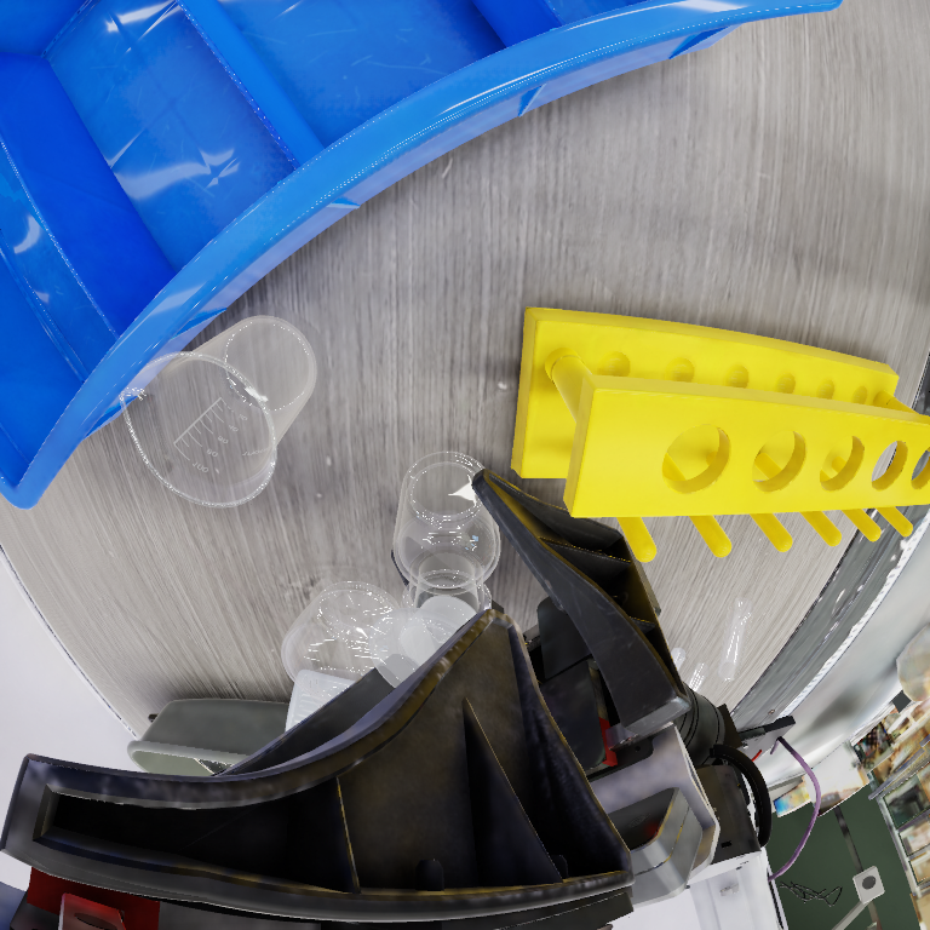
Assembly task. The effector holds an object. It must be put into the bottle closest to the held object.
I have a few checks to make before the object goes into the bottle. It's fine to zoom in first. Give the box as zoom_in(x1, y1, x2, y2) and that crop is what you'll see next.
zoom_in(350, 500, 560, 710)
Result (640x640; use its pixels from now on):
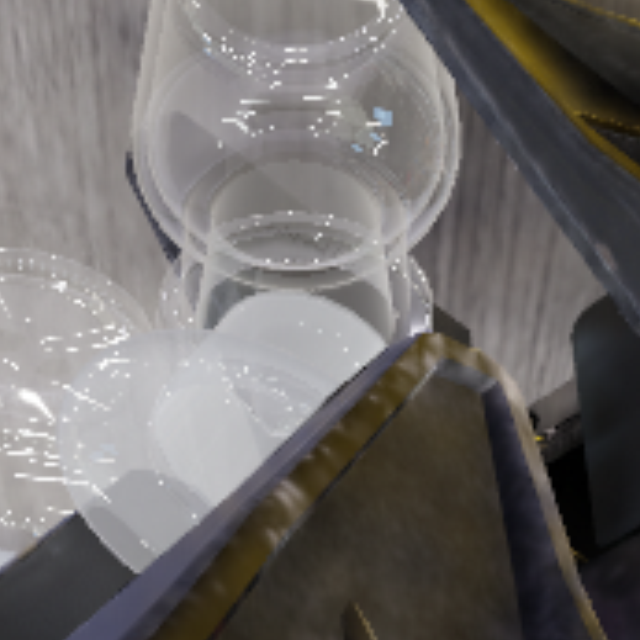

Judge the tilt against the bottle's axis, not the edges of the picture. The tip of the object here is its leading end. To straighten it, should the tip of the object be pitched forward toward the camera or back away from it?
The tip should be pitched forward toward the camera.

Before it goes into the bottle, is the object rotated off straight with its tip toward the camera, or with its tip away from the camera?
It's rotated with its tip away from the camera.

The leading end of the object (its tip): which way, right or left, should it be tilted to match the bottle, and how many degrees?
Left, 20°

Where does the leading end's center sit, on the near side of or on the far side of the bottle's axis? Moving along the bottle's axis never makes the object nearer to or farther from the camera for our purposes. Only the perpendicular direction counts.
near side

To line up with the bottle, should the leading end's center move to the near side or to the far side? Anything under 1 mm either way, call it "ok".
far side

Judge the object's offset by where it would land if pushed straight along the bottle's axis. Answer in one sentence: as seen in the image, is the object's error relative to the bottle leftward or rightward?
Its error is rightward.

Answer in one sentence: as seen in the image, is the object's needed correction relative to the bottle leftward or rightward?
Its needed correction is leftward.

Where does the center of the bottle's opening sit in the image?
[294, 332]

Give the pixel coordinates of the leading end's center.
[306, 370]

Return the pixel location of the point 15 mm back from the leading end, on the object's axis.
[256, 457]

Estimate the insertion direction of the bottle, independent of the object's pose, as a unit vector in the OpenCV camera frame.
[-0.03, -0.51, 0.86]

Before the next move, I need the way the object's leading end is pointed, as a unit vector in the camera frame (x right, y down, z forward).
[0.31, -0.32, 0.89]

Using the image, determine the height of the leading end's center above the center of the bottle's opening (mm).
12 mm

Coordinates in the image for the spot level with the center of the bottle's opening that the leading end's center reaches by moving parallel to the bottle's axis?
[306, 288]

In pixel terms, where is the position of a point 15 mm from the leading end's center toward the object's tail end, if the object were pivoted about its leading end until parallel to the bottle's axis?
[307, 481]
